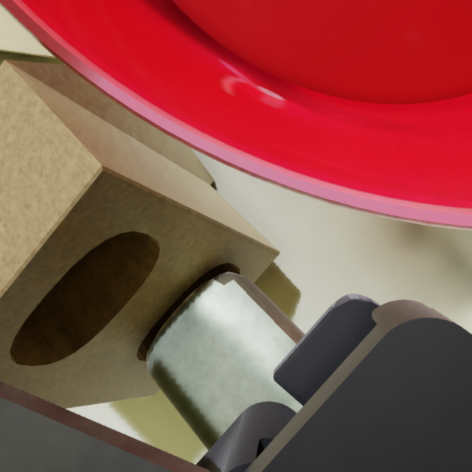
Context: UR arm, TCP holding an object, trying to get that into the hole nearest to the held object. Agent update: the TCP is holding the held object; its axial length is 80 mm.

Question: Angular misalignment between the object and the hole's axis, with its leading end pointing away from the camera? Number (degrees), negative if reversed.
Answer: 0
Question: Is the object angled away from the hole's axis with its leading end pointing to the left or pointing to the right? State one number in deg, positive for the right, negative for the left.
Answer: -1
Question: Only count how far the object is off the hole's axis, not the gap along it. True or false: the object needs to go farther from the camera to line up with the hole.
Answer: True
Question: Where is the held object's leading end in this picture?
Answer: (188, 312)
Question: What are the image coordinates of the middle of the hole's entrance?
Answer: (190, 313)
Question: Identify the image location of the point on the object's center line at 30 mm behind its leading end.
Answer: (246, 377)
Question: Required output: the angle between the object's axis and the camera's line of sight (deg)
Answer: 67°
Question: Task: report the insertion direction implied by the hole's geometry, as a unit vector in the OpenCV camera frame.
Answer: [-0.64, -0.64, 0.43]
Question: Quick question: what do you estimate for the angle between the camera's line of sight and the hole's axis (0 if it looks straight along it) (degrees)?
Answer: 67°
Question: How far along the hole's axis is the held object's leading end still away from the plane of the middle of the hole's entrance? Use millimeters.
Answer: 1.1 mm
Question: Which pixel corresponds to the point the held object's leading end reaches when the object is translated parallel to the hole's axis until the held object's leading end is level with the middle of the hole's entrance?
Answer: (186, 310)
